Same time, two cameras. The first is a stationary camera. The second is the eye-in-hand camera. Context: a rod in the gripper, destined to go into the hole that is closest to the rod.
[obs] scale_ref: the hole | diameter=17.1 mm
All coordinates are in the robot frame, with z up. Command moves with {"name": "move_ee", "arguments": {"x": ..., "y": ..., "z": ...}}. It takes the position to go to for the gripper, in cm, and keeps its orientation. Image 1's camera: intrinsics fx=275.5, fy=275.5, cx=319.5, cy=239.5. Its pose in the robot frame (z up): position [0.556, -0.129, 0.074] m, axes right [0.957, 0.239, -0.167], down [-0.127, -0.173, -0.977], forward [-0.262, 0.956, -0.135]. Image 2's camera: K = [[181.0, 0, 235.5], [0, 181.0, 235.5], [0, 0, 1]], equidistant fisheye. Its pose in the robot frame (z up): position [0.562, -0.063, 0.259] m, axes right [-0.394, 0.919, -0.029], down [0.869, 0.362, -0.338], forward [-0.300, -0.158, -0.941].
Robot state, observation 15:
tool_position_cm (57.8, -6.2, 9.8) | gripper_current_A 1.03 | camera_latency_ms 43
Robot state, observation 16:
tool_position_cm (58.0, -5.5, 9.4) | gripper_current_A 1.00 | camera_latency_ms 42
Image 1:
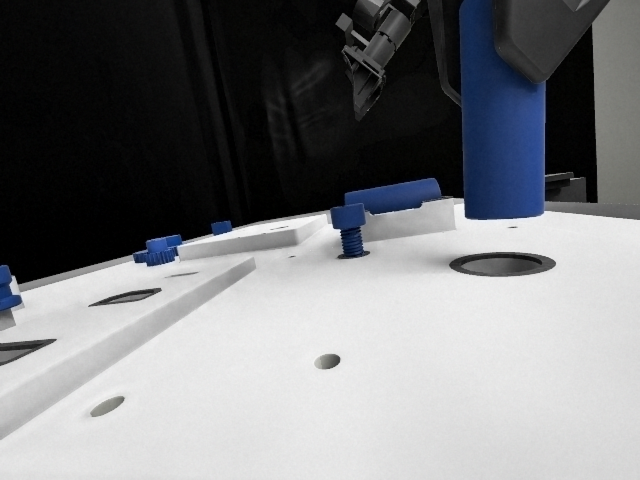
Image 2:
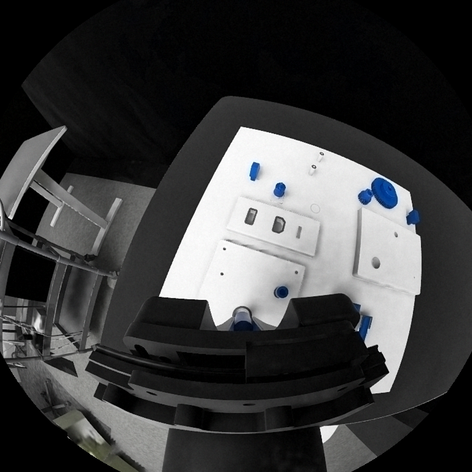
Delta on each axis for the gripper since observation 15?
(0.2, 0.7, -0.4)

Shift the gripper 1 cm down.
{"name": "move_ee", "arguments": {"x": 58.0, "y": -5.5, "z": 8.4}}

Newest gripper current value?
1.00 A
